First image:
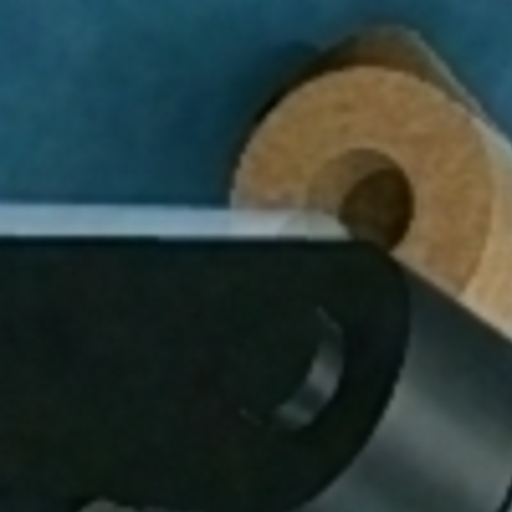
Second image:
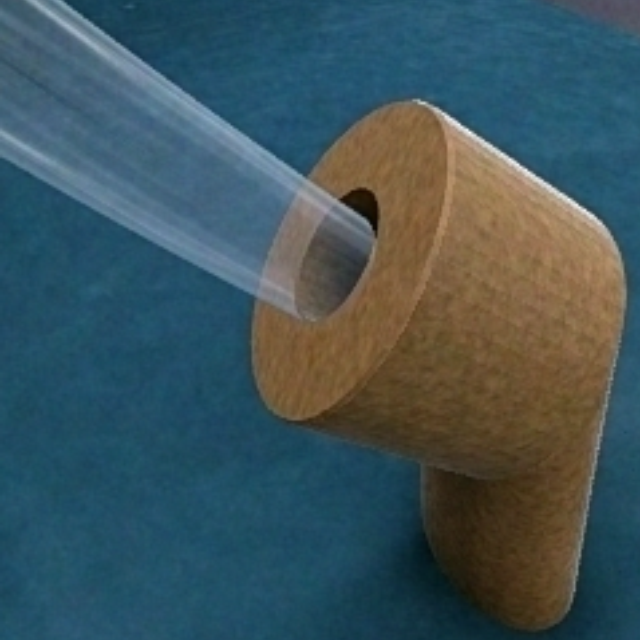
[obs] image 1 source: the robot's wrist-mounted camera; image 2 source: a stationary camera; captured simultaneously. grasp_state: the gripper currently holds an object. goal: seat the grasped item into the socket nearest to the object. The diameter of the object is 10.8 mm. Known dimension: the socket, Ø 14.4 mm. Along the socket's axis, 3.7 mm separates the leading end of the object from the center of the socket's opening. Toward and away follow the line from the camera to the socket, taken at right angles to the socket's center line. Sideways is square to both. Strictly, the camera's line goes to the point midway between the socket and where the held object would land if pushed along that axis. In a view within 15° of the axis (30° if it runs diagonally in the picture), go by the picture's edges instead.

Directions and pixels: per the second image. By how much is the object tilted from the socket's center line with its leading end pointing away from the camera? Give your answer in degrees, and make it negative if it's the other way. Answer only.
10
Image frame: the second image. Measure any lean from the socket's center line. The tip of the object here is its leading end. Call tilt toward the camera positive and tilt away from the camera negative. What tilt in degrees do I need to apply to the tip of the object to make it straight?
+10°
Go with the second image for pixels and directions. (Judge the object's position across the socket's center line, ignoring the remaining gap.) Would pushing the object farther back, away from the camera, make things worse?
No
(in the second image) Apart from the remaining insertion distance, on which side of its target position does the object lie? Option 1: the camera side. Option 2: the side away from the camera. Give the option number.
1
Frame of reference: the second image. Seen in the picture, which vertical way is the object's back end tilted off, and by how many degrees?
Up, 4°
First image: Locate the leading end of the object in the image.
[311, 256]
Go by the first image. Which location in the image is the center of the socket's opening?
[359, 206]
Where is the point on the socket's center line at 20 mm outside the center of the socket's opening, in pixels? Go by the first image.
[305, 171]
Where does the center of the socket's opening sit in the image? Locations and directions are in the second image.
[336, 253]
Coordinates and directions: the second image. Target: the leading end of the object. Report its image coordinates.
[333, 269]
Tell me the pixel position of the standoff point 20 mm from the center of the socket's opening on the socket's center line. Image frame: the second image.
[173, 172]
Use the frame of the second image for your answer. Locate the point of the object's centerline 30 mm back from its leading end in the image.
[75, 109]
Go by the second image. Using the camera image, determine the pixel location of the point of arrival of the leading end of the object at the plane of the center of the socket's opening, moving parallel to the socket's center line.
[363, 283]
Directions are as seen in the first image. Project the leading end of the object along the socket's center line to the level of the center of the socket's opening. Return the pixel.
[321, 262]
